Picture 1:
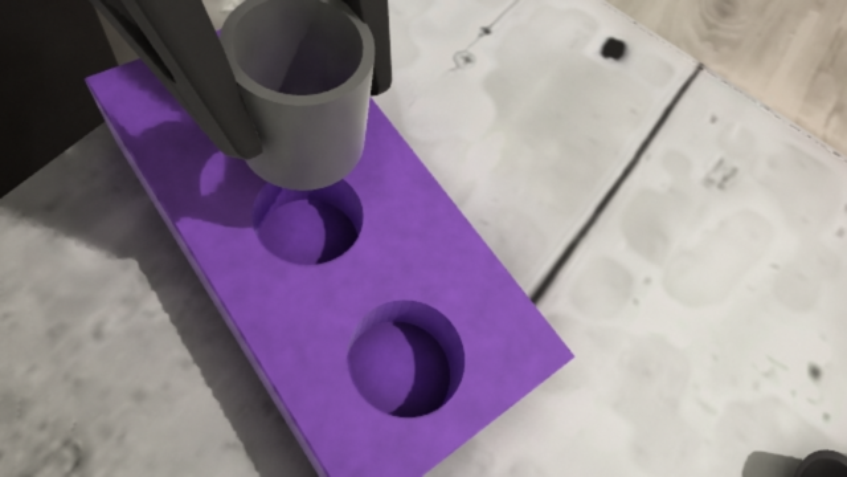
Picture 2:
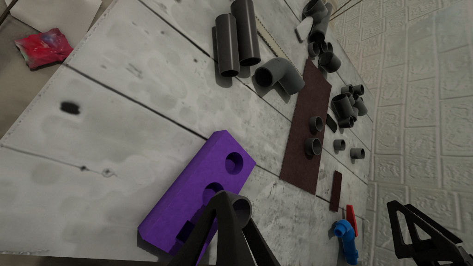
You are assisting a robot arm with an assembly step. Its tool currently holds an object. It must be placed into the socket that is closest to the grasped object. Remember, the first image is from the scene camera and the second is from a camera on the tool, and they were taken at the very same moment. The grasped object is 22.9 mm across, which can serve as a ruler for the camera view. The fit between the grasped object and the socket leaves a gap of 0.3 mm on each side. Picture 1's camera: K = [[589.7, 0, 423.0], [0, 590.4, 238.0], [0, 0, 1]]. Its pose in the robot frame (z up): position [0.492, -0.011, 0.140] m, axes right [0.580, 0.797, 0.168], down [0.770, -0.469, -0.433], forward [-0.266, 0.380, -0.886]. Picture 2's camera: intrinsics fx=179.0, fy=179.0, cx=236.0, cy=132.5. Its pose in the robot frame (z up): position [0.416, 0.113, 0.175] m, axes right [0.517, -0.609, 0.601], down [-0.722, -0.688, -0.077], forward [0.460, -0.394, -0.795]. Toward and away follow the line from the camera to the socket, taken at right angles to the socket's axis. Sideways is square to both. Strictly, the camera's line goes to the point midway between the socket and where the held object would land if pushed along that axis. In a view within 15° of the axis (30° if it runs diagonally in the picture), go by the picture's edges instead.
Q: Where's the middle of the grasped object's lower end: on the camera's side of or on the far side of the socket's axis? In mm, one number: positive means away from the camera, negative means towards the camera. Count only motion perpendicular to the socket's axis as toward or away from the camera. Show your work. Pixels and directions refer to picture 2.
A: Picture 2: leading end at [222, 204], socket at [213, 195]
Picture 1: leading end at [302, 136], socket at [308, 214]
Let g be the gap along the axis, d the offset away from picture 2's camera, and s the offset downward in picture 2
s ≈ 4.2 mm
In picture 2 it looks 9.2 mm out along the axis: 0.54 g + 0.84 d - 0.02 s = 9.2
In picture 1 it looks 14.5 mm out along the axis: 0.47 g - 0.61 d + 0.64 s = 14.5
Solving: g = 21.5 mm, d = -2.8 mm
Answer: -2.8

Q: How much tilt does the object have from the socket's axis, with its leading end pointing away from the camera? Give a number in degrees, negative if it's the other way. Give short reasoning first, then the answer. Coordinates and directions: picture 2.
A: If it were straight, the object would be seen about 36° from end-on
It's seen about 36° from end-on
Its tail end leans 36 - 36 = 0°
Answer: 0

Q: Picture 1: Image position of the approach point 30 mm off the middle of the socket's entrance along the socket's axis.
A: [307, 132]

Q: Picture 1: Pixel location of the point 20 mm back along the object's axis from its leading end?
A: [299, 62]

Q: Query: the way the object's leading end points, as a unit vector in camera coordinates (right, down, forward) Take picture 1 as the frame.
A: [-0.16, 0.43, 0.89]

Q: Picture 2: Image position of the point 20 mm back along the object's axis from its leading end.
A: [236, 211]

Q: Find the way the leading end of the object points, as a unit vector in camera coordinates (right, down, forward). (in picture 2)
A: [-0.61, 0.07, 0.79]

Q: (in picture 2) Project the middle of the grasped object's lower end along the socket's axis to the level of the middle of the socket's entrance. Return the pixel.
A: [209, 198]

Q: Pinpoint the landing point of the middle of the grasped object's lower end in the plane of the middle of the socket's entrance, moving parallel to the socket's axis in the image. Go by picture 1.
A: [303, 194]

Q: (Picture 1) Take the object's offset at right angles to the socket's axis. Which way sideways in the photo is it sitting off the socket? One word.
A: left

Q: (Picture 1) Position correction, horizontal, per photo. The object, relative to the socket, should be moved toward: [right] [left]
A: Right
